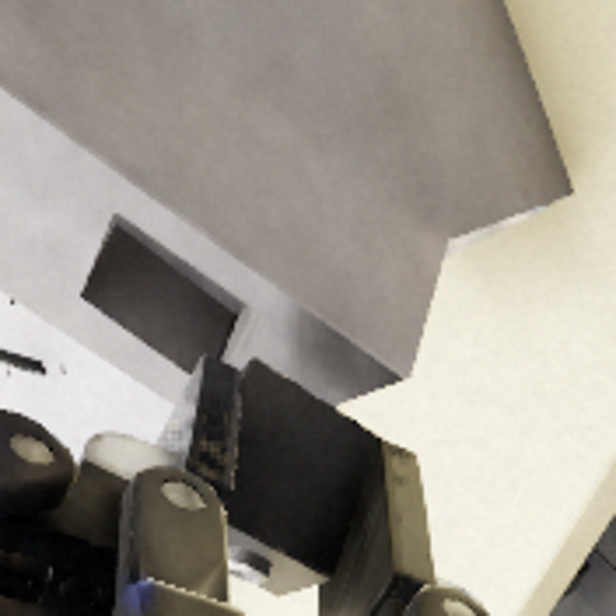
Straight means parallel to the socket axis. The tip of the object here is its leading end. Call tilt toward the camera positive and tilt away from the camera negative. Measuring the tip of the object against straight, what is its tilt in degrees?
+6°

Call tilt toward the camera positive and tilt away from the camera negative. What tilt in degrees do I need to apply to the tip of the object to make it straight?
-6°

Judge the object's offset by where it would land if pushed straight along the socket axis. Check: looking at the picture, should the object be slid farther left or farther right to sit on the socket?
Farther left

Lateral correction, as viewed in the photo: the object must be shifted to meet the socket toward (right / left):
Left

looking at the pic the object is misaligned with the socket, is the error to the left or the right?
to the right
